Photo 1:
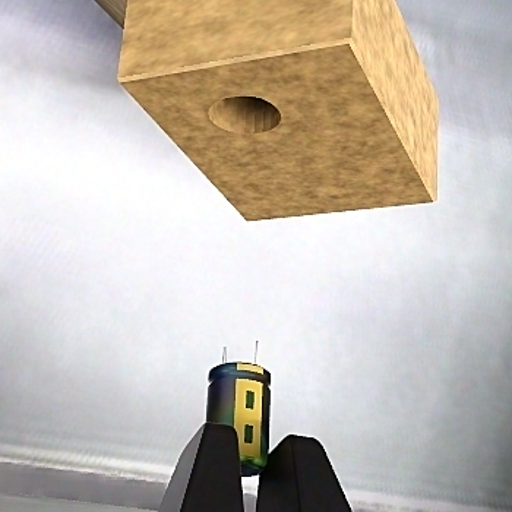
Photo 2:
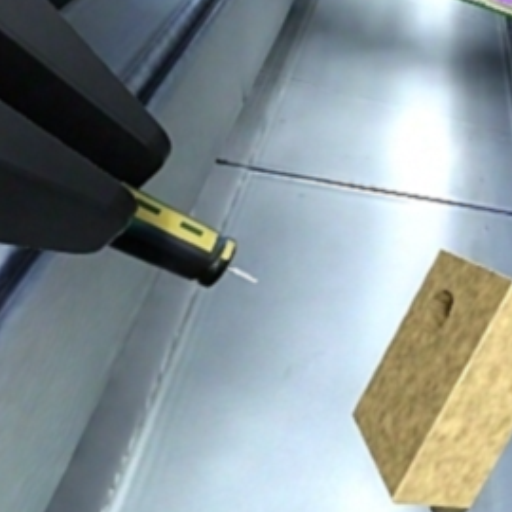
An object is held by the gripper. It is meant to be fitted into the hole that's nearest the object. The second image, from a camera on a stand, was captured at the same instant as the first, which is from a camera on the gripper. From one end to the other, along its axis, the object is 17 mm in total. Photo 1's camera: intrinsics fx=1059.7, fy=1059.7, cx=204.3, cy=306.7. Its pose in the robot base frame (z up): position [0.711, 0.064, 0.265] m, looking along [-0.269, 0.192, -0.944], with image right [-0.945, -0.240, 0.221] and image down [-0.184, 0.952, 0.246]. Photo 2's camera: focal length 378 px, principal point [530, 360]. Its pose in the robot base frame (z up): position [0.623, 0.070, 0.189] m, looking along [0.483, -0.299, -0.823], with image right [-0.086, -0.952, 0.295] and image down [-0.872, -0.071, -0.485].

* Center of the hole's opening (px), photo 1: [244, 115]
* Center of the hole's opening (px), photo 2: [437, 311]
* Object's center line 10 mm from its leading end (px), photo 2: [174, 242]
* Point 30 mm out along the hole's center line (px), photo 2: [278, 233]
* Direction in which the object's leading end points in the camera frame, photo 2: [0.57, 0.36, 0.74]

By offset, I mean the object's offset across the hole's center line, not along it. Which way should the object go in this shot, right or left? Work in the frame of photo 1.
It should go left.

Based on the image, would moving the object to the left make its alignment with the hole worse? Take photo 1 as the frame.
No
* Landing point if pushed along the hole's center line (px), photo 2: [415, 344]

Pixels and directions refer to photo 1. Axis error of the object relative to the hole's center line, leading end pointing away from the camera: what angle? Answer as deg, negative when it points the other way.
+6
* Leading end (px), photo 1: [241, 344]
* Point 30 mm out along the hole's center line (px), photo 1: [227, 323]
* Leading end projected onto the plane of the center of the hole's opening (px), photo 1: [257, 146]

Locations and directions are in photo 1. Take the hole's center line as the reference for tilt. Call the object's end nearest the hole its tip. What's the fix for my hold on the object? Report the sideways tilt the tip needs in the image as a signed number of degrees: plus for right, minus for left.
2°

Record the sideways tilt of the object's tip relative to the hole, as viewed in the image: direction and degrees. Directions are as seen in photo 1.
Left, 2°
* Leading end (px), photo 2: [253, 279]

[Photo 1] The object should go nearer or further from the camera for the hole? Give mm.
Nearer, 8 mm.
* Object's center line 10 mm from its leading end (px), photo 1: [238, 414]
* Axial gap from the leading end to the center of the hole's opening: 30 mm
